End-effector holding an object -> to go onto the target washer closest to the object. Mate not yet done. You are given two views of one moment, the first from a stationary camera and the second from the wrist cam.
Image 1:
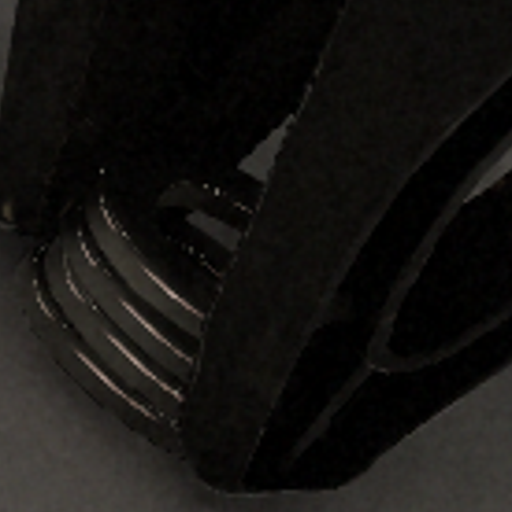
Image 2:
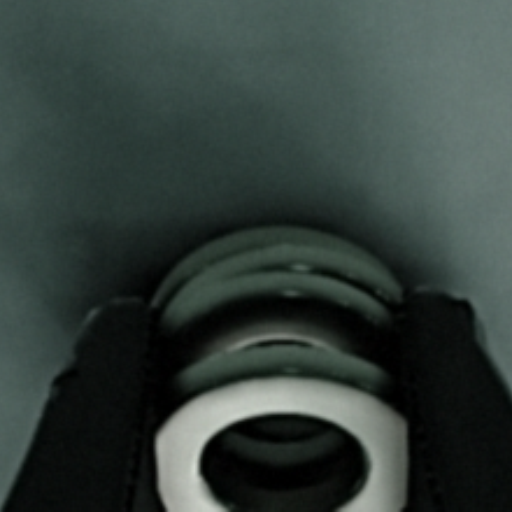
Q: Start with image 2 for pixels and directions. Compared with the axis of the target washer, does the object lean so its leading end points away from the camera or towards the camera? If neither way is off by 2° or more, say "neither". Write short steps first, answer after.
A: If it were straight, the object would be seen about 49° from end-on
It's seen about 58° from end-on
Its back end leans 58 - 49 = 9° away from the camera, so its leading end points towards the camera
=> Towards

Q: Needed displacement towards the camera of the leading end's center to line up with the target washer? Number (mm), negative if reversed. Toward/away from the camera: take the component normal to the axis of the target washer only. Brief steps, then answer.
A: Image 2: leading end at (281, 438), target washer at (281, 406)
Image 1: leading end at (219, 268), target washer at (204, 293)
Let g be the gap along the axis, d the offset away from image 2's camera, and s the offset to the right in image 2
s ≈ -0.1 mm
In image 2 it looks 1.8 mm out along the axis: 0.75 g + 0.66 d = 1.8
In image 1 it looks 1.8 mm out along the axis: 0.94 g - 0.29 d - 0.18 s = 1.8
Solving: g = 2.0 mm, d = 0.4 mm
=> +0.4
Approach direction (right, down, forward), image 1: [-0.62, 0.72, 0.31]
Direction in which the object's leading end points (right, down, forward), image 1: [-0.54, 0.72, 0.44]
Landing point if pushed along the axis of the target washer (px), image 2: (280, 412)
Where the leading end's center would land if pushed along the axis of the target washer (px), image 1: (199, 291)
